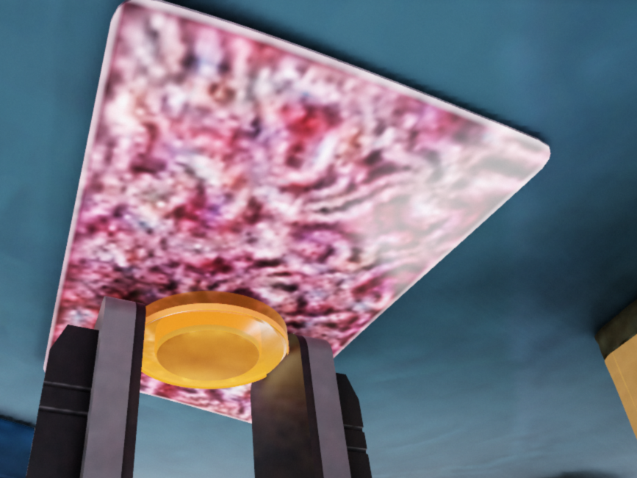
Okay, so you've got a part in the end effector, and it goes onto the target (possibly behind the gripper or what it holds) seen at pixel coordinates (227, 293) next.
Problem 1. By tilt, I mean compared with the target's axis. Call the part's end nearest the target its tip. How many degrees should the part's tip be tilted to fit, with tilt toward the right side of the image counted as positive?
2°
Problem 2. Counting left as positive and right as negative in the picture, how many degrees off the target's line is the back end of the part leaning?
-2°
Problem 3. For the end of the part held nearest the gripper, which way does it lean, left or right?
right
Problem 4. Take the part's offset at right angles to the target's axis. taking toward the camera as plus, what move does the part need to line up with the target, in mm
+8 mm
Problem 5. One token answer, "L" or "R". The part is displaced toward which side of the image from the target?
L
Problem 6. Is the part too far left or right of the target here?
left
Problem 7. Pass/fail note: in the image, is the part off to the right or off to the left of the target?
Off to the left
